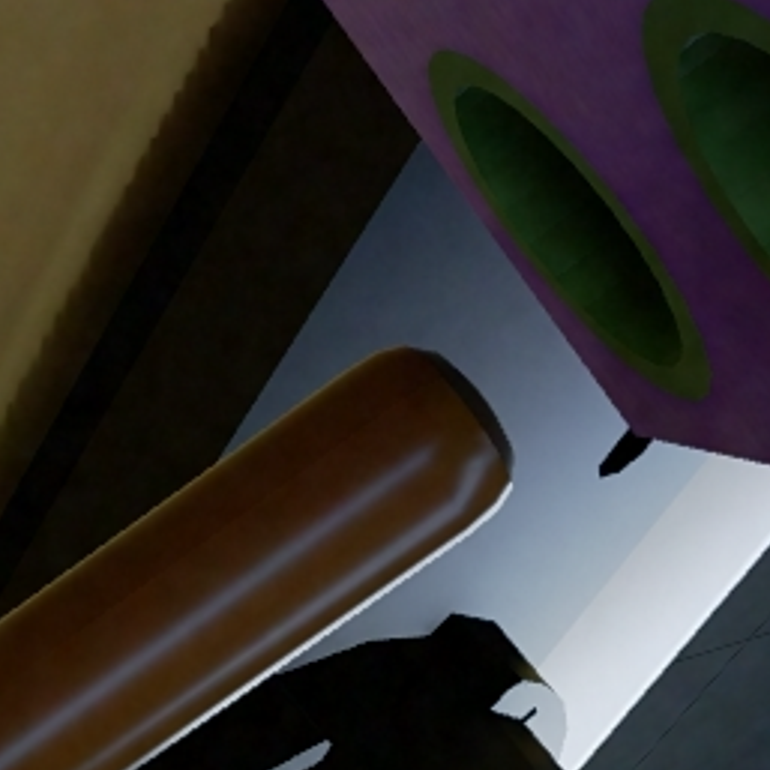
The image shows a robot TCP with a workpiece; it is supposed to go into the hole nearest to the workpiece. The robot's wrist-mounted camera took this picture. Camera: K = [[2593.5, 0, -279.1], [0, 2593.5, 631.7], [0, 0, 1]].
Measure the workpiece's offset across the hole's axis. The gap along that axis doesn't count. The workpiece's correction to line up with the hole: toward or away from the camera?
Toward
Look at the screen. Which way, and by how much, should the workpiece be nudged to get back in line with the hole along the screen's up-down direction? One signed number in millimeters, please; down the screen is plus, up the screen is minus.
-3 mm
